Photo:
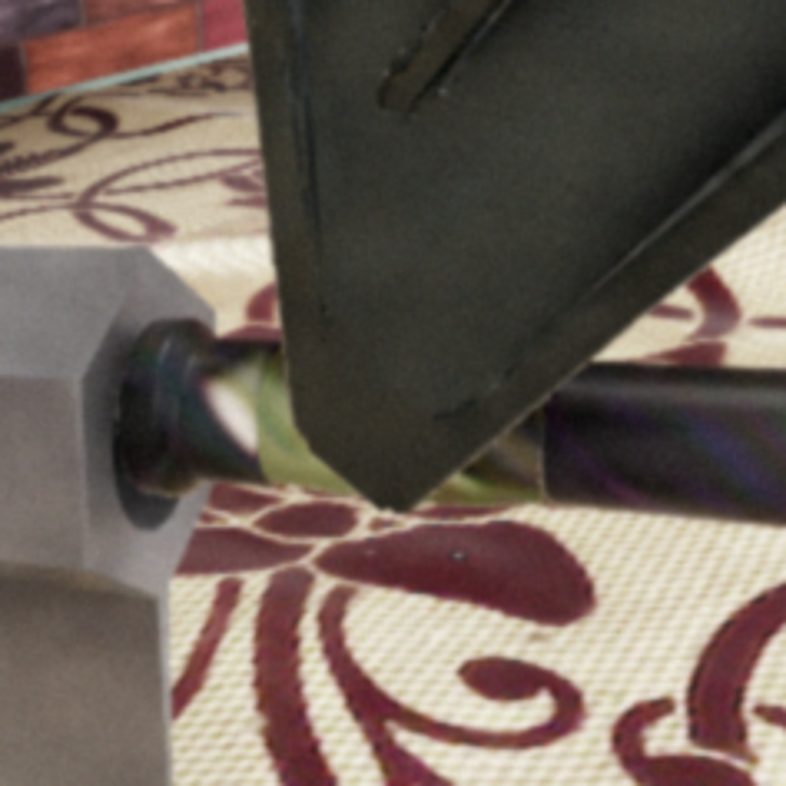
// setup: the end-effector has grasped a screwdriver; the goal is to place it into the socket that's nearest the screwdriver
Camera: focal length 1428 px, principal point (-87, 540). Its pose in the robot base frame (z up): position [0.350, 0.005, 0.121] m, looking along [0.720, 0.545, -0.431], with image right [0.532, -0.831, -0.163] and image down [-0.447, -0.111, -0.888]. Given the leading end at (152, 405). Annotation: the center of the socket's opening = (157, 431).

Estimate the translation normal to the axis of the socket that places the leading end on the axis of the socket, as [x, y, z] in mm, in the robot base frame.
[5.0, 0.0, -5.1]
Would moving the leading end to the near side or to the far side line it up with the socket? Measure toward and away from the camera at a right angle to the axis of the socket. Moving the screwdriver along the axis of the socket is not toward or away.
Far side
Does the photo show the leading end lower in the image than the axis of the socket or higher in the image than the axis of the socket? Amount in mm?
2.6 mm higher
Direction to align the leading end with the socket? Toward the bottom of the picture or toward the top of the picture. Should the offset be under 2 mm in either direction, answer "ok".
Down
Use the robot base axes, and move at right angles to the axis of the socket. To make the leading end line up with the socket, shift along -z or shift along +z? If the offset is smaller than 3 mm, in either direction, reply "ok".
-z
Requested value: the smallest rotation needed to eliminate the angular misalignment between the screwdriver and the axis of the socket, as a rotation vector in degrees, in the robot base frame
[0, 0, 0]
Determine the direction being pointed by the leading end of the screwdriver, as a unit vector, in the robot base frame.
[0.00, 1.00, 0.00]
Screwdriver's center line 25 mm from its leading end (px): (402, 422)
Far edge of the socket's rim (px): (196, 433)
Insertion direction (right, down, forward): [-0.83, -0.11, 0.54]
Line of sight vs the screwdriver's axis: 66 degrees
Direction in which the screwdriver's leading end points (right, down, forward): [-0.83, -0.11, 0.54]
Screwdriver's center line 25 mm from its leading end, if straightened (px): (402, 422)
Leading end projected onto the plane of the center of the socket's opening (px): (133, 404)
